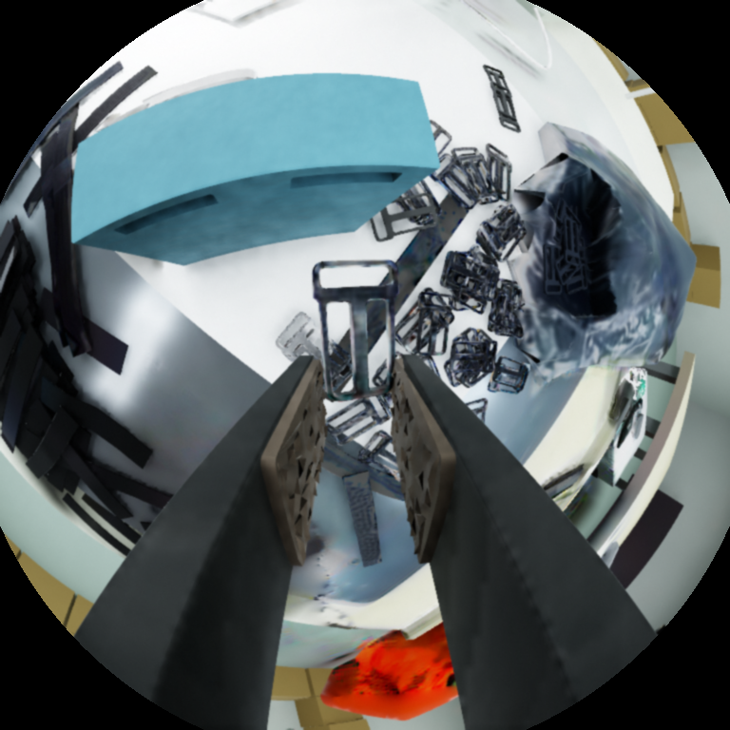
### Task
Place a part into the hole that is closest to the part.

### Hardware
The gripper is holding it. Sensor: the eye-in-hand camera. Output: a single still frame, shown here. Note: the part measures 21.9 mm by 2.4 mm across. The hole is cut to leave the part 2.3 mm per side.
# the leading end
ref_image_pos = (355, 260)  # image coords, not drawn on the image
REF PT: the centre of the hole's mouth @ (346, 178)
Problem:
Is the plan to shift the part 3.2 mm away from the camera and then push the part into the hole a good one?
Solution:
No. That move goes the wrong way. Swing the part's tail end 6° right, pivoting on its leading end. Turn it 2° counterclockwise, as seen from its tail end. Move the part 3.2 mm towards the camera. Then push it straight in.
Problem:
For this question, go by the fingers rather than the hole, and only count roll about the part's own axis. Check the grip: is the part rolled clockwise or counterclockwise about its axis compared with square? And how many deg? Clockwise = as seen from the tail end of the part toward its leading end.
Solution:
17° clockwise
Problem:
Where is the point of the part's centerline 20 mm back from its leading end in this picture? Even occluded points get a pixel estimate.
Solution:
(359, 339)
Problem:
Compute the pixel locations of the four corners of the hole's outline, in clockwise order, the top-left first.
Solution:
(290, 177), (403, 172), (393, 182), (290, 188)
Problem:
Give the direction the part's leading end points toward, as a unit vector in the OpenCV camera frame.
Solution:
[-0.04, -0.95, -0.29]
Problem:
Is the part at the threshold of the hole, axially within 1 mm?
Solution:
No
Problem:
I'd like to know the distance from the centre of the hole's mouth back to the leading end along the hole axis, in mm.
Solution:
20.5
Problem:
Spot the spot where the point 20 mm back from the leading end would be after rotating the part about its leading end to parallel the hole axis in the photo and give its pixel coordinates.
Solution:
(367, 338)
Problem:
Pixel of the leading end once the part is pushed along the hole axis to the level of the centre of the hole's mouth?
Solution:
(344, 183)
